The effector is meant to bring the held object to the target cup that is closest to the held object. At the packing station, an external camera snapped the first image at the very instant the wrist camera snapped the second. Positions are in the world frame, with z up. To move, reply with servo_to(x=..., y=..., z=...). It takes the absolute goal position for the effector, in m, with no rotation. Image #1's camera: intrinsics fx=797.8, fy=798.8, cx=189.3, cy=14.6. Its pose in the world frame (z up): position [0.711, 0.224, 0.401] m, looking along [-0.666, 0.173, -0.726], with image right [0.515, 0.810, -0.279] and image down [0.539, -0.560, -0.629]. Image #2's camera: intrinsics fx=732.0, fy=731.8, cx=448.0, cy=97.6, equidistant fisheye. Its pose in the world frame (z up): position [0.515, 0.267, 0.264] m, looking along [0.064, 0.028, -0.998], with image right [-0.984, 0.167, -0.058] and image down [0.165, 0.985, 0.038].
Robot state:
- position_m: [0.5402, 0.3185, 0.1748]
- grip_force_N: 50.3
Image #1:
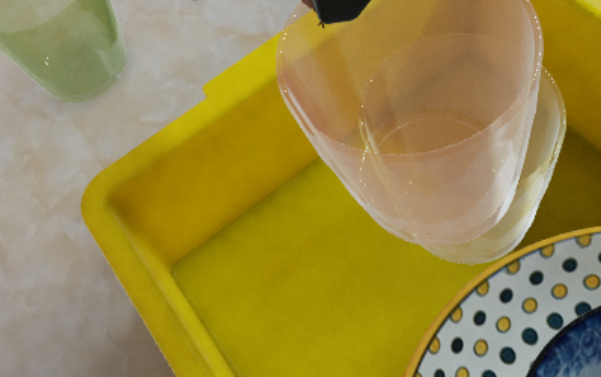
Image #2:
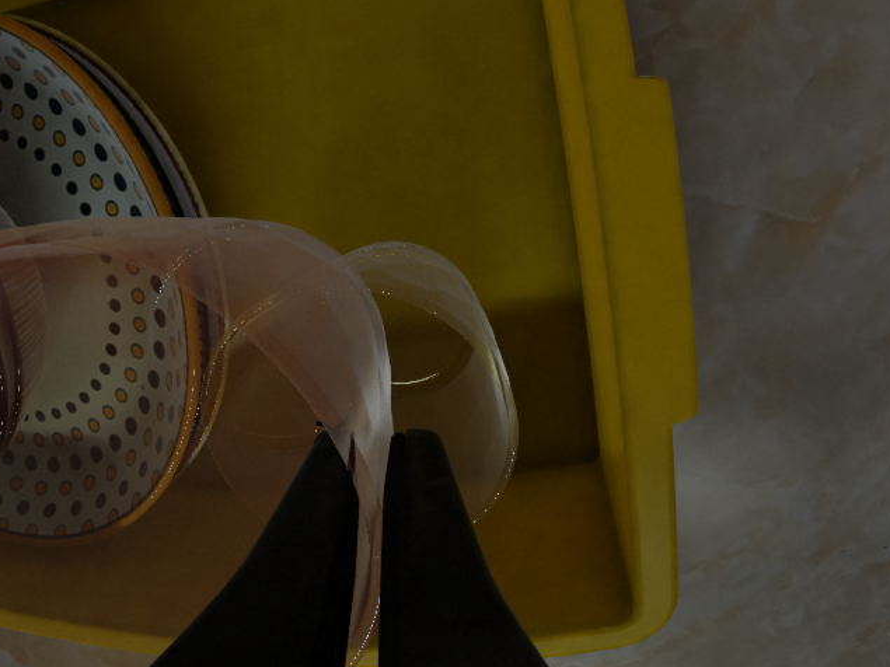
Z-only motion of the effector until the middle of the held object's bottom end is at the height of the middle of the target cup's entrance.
servo_to(x=0.5402, y=0.3185, z=0.1724)
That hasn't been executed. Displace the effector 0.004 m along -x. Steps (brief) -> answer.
Now at [0.5402, 0.3185, 0.1748]
Move by [-0.0040, 0.0000, 0.0000]
x: 0.5402 - 0.0040 = 0.5362
y: 0.3185 + 0.0000 = 0.3185
z: 0.1748 + 0.0000 = 0.1748
So: servo_to(x=0.5362, y=0.3185, z=0.1748)
